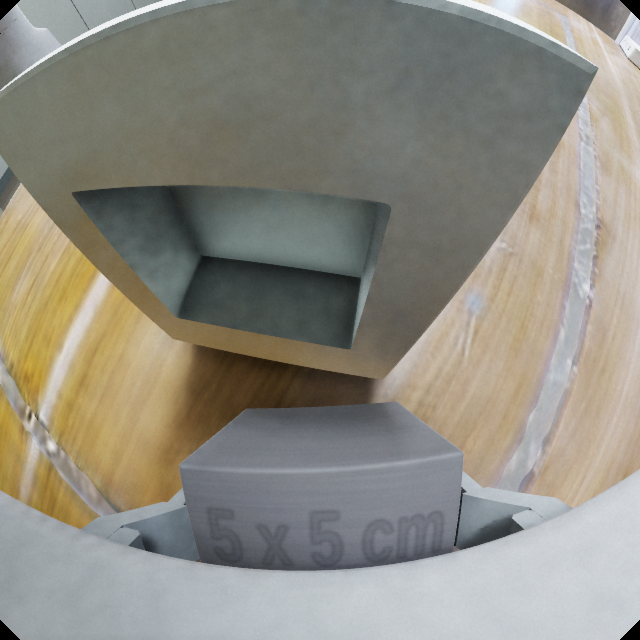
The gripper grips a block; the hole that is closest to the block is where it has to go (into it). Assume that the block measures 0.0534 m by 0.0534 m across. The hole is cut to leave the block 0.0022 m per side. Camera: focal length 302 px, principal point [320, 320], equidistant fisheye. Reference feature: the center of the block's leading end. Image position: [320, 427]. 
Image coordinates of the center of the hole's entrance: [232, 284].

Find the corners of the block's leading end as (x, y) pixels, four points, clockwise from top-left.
[176, 463], [245, 408], [397, 400], [465, 451]

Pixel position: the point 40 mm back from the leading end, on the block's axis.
[327, 549]

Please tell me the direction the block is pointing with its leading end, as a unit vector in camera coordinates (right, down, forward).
[-0.05, -1.00, 0.08]

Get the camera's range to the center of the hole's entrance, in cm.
6.8 cm

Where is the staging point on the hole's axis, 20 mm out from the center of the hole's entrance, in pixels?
[204, 371]

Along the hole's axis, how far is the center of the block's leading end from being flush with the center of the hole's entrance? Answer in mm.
24.2 mm

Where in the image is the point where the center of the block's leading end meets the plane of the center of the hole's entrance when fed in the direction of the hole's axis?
[336, 340]

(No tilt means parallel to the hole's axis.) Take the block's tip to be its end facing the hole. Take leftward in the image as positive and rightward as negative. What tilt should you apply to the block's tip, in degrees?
-16°

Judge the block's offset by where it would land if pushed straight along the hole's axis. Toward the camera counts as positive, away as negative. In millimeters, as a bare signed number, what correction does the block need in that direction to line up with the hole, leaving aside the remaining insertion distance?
18.3

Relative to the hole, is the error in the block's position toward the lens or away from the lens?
Away from the lens

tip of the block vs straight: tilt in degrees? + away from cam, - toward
-17°

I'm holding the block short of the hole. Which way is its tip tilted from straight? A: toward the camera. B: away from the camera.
A

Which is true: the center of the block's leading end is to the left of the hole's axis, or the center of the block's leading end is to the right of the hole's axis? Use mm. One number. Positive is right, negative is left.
+28.2

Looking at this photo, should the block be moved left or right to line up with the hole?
It should be moved left.
